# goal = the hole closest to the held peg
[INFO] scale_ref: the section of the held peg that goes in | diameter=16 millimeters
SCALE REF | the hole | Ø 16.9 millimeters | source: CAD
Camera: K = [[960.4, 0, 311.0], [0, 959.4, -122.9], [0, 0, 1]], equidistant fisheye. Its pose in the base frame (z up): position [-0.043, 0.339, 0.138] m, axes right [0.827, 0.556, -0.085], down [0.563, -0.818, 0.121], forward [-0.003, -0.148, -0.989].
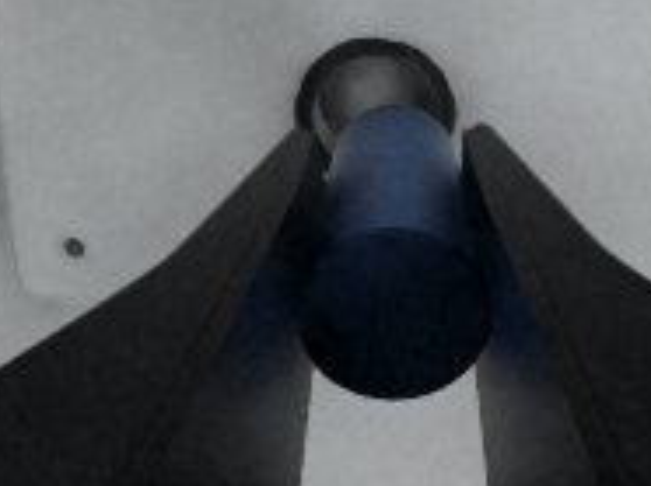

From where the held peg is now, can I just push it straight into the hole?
Not yet. Tilt the held peg's back end 9.1° farther from the camera, pivoting on its leading end. Move the held peg 2.7 mm left and 4.0 mm closer to the camera. Then push it straight in.
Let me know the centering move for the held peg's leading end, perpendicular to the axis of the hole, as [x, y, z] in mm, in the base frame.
[-4.5, 1.9, 0.0]
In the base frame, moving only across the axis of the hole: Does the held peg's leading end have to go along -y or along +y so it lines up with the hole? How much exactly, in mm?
+y, 1.9 mm
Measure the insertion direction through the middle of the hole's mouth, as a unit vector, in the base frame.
[0.00, 0.00, -1.00]
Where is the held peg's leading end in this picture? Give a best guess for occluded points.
(394,162)
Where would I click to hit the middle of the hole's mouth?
(375,115)
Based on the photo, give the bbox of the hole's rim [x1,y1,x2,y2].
[312, 55, 439, 172]
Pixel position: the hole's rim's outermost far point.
(373,172)
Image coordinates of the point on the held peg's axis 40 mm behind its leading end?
(389,273)
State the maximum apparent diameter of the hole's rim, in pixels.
127 px
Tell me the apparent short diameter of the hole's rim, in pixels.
116 px
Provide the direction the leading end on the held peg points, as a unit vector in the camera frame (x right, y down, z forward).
[0.09, 0.04, 0.99]
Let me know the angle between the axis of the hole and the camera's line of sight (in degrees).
21.2°
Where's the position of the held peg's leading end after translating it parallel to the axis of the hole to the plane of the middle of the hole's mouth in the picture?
(394,143)
